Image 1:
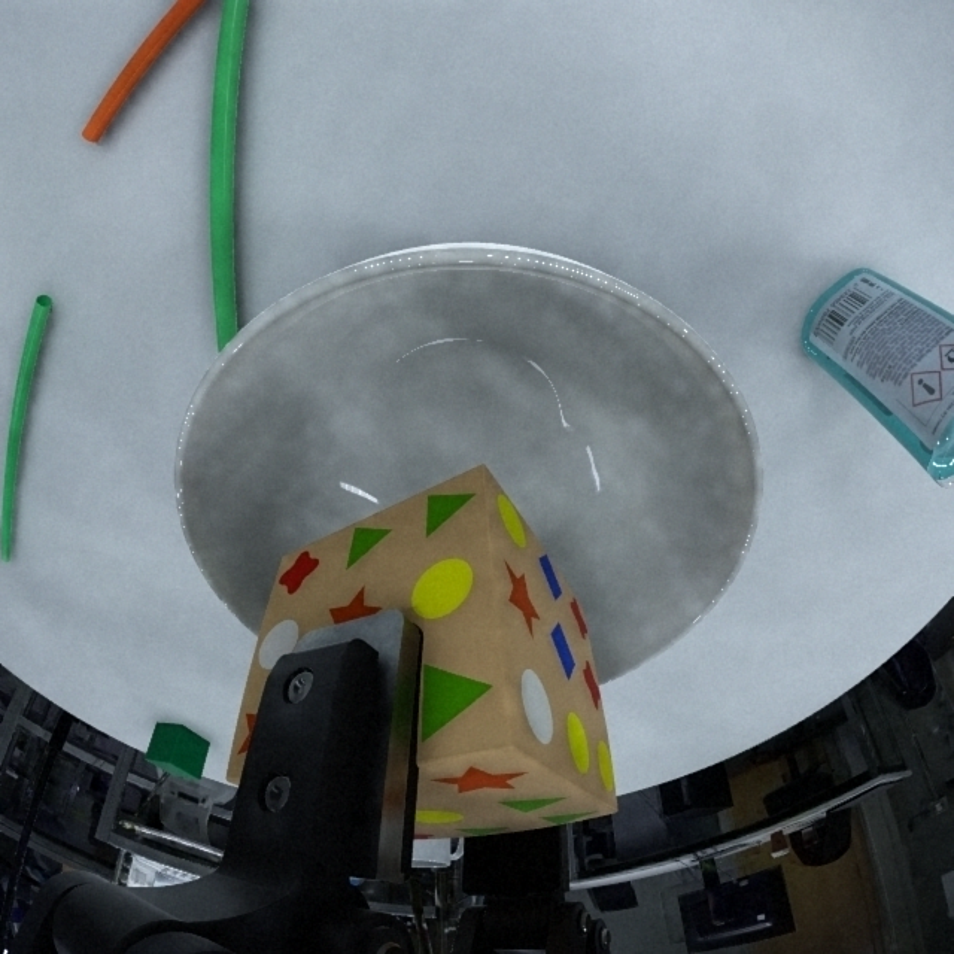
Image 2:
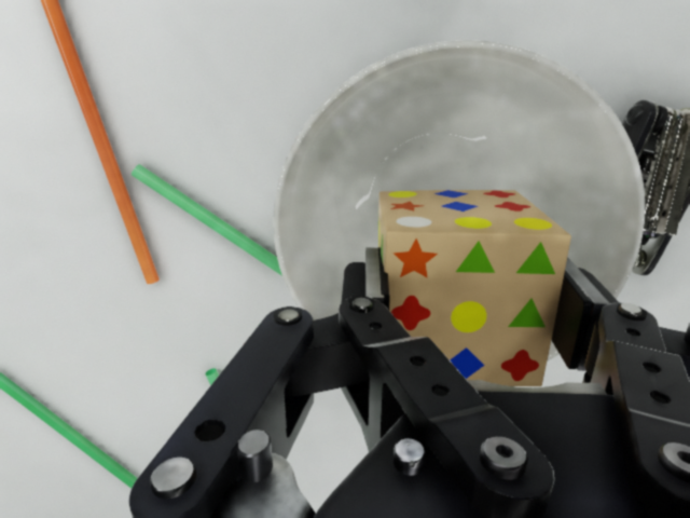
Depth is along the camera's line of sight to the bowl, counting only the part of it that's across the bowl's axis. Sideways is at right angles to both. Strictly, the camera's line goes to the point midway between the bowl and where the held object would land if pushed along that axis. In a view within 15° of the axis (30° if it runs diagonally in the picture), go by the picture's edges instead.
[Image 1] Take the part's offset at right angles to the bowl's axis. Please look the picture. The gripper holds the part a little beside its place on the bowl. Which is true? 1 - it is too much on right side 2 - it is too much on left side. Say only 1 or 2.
2
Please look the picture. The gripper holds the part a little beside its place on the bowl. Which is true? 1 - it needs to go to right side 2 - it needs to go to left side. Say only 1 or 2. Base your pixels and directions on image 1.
1
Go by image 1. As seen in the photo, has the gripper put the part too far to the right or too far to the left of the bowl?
It has put it too far to the left.
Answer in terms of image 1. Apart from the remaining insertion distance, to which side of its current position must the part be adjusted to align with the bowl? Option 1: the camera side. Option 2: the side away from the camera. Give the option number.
2
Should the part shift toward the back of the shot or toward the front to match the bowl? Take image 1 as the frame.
Toward the back
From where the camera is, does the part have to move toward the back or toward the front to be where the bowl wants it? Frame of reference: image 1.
back
